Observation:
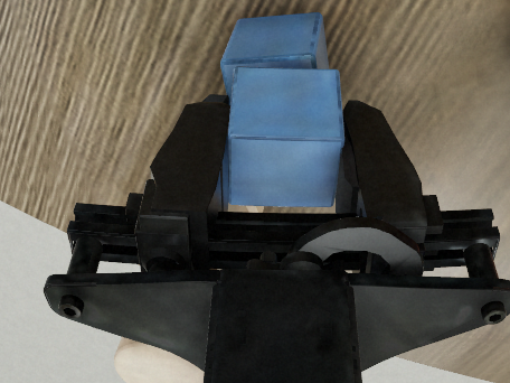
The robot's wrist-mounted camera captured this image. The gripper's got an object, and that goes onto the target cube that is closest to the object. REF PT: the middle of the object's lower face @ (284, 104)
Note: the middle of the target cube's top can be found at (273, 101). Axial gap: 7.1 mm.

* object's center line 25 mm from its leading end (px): (283, 170)
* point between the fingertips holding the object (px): (284, 131)
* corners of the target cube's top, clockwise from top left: (217, 60), (314, 54), (327, 139), (236, 143)
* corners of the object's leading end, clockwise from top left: (233, 64), (339, 68), (330, 139), (233, 136)
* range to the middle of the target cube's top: 22.1 cm
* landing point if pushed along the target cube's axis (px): (287, 91)

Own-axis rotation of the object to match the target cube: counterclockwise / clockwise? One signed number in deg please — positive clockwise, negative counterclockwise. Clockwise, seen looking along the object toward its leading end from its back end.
-12

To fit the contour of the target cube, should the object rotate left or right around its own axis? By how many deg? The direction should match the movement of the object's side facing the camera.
left, 12°

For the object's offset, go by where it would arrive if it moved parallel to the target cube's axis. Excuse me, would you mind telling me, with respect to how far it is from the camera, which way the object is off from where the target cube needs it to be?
Too near the camera

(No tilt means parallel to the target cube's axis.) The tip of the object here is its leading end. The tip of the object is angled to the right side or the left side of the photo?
It is angled to the left side.

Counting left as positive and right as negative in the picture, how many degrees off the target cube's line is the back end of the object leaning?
-9°

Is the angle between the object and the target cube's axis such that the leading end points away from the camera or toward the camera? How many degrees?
toward, 10°

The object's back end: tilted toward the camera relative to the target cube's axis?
no

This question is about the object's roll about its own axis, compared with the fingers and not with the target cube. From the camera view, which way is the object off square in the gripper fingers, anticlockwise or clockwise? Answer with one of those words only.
clockwise

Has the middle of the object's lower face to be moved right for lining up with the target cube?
no

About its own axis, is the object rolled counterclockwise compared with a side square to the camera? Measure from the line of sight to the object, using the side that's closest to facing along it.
no
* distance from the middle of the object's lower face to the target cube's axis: 6 mm
